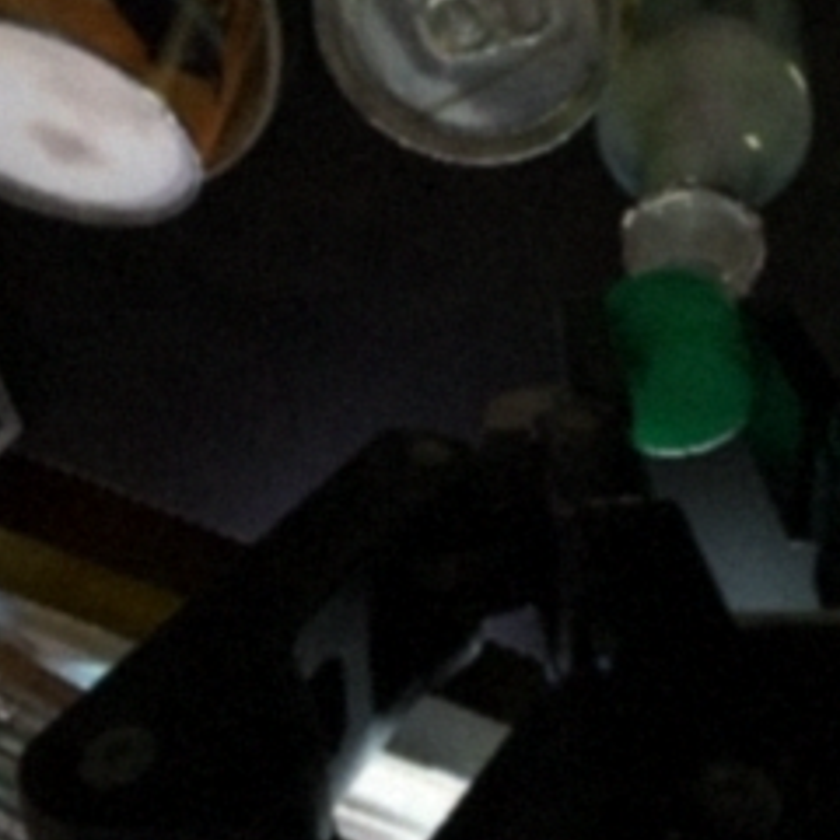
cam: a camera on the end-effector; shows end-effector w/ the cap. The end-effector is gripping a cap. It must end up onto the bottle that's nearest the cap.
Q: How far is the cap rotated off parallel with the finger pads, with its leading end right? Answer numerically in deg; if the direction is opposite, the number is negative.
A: 0
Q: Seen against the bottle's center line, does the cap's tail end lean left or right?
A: right
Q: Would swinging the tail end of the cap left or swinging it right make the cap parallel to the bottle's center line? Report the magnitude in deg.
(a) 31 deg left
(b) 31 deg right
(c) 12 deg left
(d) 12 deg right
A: c
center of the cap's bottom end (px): (663, 325)
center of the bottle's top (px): (687, 299)
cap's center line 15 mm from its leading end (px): (676, 386)
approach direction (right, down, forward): [0.19, -0.51, 0.84]
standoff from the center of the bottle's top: 4.4 mm
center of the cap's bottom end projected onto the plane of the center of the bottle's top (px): (664, 309)
